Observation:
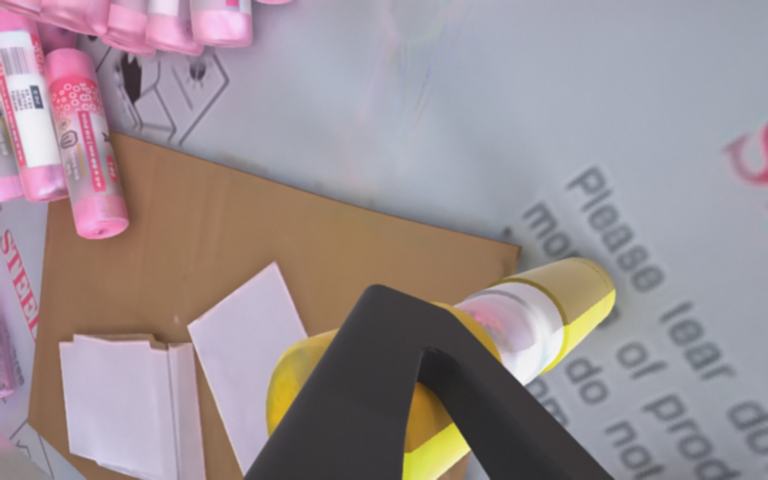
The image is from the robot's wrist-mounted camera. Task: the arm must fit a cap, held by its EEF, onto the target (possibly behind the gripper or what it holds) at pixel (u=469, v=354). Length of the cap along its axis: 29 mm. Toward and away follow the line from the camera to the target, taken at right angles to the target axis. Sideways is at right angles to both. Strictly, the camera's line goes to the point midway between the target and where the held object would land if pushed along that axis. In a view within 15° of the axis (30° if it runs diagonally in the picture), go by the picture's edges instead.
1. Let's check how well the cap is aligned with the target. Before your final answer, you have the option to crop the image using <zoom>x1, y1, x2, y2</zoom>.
<zoom>320, 270, 520, 470</zoom>
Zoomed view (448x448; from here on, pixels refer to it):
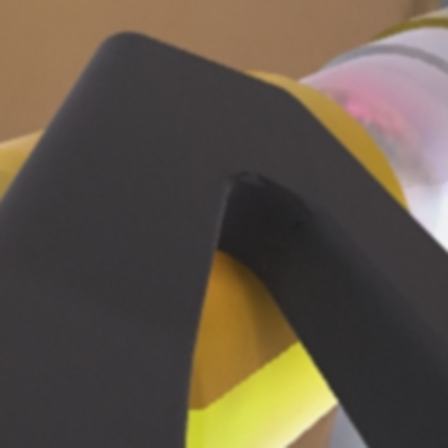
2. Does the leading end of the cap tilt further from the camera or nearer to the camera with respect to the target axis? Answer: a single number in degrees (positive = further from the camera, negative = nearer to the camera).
-4
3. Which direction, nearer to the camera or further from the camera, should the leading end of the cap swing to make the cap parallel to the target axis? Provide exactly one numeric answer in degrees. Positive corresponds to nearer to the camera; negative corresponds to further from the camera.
-4
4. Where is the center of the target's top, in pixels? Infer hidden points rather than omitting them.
[334, 190]
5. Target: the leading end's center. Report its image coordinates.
[264, 233]
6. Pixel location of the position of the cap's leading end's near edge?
[388, 161]
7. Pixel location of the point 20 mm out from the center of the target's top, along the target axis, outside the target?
[227, 252]
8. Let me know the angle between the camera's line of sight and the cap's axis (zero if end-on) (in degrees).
35°
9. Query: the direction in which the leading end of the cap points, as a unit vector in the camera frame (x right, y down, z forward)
[0.59, -0.07, 0.80]
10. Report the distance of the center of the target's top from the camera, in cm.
10.8 cm
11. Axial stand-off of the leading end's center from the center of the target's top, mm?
14.0 mm
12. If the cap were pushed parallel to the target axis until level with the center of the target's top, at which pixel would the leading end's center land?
[335, 192]
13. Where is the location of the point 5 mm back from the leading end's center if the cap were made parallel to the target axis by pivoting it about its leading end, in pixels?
[234, 250]
